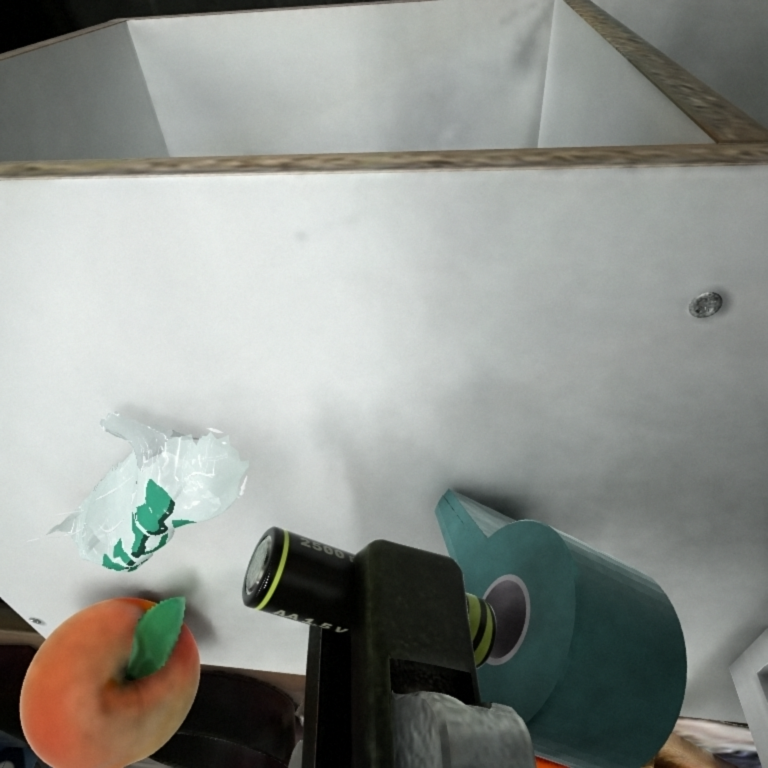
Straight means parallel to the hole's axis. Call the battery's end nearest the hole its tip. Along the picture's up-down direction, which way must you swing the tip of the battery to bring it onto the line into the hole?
Downward
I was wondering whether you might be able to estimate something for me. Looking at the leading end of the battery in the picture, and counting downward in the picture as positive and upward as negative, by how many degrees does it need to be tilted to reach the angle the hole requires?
+3°
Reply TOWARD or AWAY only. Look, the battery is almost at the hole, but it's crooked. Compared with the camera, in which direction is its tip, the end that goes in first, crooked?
AWAY
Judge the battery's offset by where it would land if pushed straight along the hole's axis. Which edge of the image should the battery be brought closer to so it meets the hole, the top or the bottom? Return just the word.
top
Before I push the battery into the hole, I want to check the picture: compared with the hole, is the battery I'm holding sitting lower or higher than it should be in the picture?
lower
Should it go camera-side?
No.
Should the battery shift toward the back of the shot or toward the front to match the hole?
Toward the back
